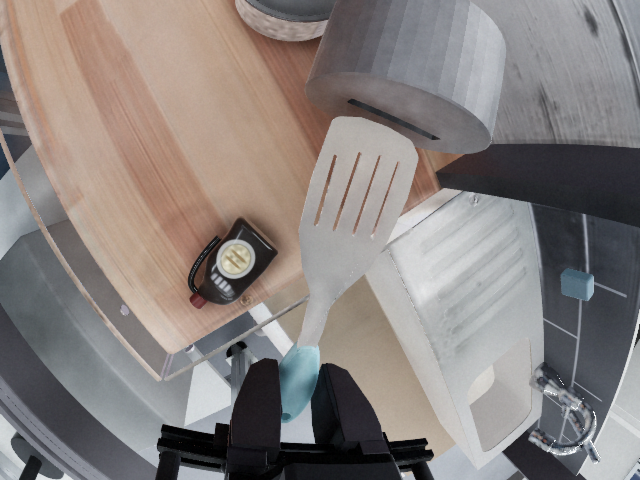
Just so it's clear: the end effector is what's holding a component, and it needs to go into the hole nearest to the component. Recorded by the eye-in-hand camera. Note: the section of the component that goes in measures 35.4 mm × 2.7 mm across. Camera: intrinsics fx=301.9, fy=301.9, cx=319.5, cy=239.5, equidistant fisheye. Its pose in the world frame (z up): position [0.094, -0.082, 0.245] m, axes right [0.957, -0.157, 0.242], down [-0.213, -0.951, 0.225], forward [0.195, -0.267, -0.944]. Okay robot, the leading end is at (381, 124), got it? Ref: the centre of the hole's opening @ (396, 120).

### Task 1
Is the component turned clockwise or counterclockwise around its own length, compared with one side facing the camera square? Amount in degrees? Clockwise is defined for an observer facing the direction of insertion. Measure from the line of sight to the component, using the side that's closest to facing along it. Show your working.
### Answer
Across its leading end, its midline runs from (350, 113) to (410, 136)
Square to the camera, that would run from (349, 114) to (413, 135)
So it's rolled about 16° clockwise
So: Clockwise, 16°
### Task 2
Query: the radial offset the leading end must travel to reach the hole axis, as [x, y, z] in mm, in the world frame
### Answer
[5.8, -2.9, -3.2]
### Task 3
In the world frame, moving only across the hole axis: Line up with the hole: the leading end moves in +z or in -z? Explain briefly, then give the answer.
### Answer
Move right ≈ 4.7 mm, along [0.82, -0.41, 0.40]
Move away from the camera ≈ 5.5 mm, along [0.36, -0.18, -0.92]
z: 4.7 × 0.4 + 5.5 × -0.92 = -3.2 mm
So: -z
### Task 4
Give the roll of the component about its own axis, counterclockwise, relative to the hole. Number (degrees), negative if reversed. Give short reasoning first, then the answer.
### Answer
Across its leading end, its midline runs from (350, 113) to (410, 136)
Matched to the hole, that would run from (351, 112) to (408, 136)
So it's rolled about 6° counterclockwise
So: 6
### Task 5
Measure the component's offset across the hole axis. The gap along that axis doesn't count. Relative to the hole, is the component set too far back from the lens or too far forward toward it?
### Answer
Too far forward toward the lens, 5.5 mm.
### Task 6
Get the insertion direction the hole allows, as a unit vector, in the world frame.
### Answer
[0.44, 0.90, 0.00]
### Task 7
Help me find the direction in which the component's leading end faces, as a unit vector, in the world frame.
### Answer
[0.44, 0.90, 0.05]
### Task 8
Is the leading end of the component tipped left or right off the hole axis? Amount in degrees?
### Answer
Right, 1°
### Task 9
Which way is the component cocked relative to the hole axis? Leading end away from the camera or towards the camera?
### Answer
Towards
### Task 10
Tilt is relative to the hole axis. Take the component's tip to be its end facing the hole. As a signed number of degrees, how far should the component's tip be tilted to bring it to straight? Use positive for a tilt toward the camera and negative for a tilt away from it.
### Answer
-3°
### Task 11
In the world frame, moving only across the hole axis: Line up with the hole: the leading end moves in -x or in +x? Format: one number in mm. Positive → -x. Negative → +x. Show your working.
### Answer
Move right ≈ 4.7 mm, along [0.82, -0.41, 0.40]
Move away from the camera ≈ 5.5 mm, along [0.36, -0.18, -0.92]
x: 4.7 × 0.82 + 5.5 × 0.36 = 5.8 mm
So: -5.8
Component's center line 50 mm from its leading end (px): (338, 256)
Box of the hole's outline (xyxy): [345, 98, 441, 140]
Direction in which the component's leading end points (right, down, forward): [0.30, -0.93, -0.20]
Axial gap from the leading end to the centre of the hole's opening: 4.9 mm
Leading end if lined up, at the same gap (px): (392, 132)
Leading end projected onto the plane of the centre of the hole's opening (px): (385, 112)
